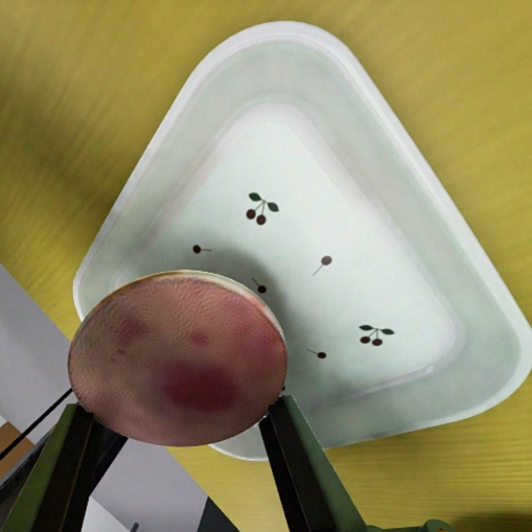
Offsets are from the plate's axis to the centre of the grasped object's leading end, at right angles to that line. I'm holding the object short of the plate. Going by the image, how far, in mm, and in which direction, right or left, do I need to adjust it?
14.8 mm, right

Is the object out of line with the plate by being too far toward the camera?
No

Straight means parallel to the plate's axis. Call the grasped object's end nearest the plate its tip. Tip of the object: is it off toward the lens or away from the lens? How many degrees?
Away from the lens, 11°

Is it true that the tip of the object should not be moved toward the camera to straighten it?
No

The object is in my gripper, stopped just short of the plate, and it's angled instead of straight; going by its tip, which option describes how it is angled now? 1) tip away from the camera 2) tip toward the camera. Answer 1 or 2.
1

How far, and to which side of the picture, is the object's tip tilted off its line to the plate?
22° to the left

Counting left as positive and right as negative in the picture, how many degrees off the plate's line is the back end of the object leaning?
-22°

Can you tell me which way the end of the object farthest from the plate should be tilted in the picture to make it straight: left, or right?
Left
